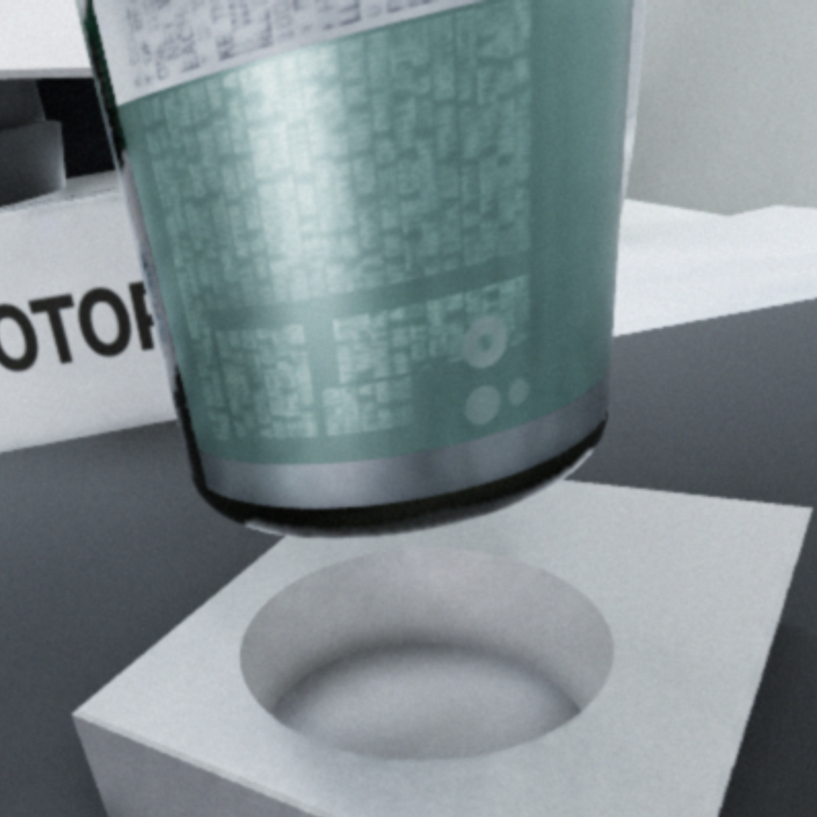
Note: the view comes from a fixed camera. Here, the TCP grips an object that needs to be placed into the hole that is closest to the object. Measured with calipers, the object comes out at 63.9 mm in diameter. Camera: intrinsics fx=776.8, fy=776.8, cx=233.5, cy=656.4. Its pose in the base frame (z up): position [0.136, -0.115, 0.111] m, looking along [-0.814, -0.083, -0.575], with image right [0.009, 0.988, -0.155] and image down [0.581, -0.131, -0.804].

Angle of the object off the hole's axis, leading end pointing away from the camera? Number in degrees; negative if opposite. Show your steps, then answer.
If it were straight, the object would be seen about 68° from end-on
It's seen about 69° from end-on
Its upper end leans 69 - 68 = 1° farther from the camera, so its leading end points closer to the camera
Answer: -1

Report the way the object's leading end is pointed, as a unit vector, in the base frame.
[0.03, 0.05, -1.00]

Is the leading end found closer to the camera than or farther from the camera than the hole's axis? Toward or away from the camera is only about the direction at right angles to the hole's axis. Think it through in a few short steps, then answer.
Leading end at x=389, y=459, hole at x=416, y=635
Gap along the axis ≈ 32.2 mm
Pushed straight in, it lands at x=396, y=623
Its miss has a component of 13.3 px farther from the camera
Scale that way ≈ 3.08 px/mm
Offset = 13.3 / 3.08 = 4.3 mm
Answer: farther

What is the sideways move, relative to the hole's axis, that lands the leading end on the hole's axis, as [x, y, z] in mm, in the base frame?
[4.8, 2.8, 0.0]

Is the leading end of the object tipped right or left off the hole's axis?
right

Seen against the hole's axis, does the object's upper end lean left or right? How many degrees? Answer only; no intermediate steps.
left, 3°

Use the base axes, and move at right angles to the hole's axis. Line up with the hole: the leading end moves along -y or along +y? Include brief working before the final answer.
Move right ≈ 3.6 mm, along [0.17, 0.99, 0.00]
Move farther from the camera ≈ -4.3 mm, along [-0.99, 0.17, 0.00]
y: 3.6 × 0.99 + -4.3 × 0.17 = 2.8 mm
Answer: +y

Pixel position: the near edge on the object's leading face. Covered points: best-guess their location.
x=388, y=544

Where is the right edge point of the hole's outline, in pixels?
x=609, y=628

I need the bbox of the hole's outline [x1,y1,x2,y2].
[240, 548, 613, 760]

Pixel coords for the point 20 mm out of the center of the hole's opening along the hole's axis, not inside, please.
x=413, y=537

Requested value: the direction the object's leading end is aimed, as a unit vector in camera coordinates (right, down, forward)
[0.20, 0.81, 0.54]

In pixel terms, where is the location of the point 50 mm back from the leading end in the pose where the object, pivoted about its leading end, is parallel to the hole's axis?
x=373, y=81
